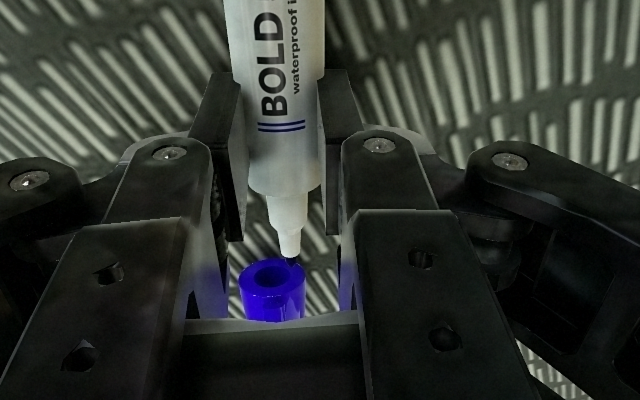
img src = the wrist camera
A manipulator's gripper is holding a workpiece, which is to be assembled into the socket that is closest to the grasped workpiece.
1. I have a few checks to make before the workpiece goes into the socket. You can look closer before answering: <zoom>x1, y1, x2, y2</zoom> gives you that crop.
<zoom>240, 190, 390, 340</zoom>
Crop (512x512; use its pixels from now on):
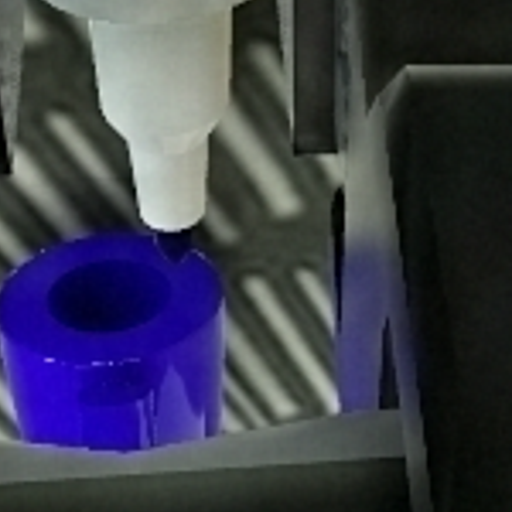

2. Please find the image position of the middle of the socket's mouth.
(108, 296)

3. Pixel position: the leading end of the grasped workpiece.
(176, 263)

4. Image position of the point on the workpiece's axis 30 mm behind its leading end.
(160, 38)

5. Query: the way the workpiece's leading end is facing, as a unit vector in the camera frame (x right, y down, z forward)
[0.00, 0.73, 0.68]

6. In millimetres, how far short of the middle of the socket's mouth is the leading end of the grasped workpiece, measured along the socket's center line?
5.0 mm

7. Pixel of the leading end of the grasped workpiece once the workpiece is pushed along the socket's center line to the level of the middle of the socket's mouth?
(177, 294)

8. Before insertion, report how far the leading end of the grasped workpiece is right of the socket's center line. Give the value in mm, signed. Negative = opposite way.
6.8

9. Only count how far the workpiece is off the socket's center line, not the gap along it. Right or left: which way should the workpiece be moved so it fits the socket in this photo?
left
